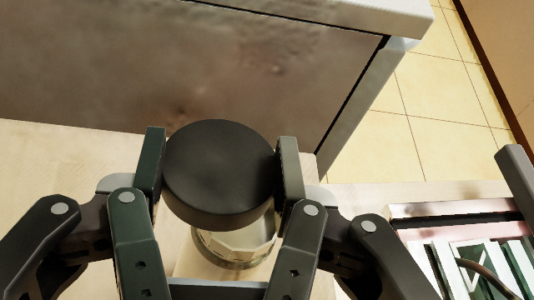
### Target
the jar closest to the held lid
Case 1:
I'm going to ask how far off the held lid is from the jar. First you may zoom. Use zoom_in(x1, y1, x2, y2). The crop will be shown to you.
zoom_in(80, 0, 380, 300)
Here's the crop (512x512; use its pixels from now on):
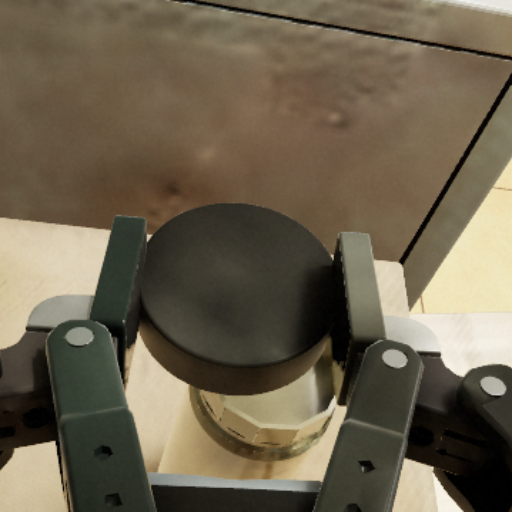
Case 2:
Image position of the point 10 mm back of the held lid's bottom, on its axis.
[239, 286]
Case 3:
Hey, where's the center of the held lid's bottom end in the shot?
[235, 310]
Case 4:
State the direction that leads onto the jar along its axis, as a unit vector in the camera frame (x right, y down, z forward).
[-0.27, 0.57, 0.77]
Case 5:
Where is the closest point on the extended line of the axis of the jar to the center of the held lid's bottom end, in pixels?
[308, 297]
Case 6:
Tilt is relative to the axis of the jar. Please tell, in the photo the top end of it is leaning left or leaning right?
left
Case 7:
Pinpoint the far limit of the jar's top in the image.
[298, 307]
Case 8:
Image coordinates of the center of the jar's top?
[276, 362]
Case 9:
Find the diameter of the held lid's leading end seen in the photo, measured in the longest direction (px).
196 px
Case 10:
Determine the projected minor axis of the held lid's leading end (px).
159 px
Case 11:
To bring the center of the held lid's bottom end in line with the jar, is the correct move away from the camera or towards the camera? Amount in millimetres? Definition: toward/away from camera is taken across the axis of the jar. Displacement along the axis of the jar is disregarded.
away, 12.1 mm
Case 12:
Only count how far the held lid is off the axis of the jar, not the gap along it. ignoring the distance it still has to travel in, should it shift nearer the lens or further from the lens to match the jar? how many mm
further from the lens, 12.1 mm
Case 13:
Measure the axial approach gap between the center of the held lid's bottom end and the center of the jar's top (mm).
34.7 mm
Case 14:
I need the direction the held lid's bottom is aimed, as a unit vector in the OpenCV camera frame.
[-0.18, 0.61, 0.77]
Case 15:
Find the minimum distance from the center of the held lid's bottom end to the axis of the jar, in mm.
19.7 mm
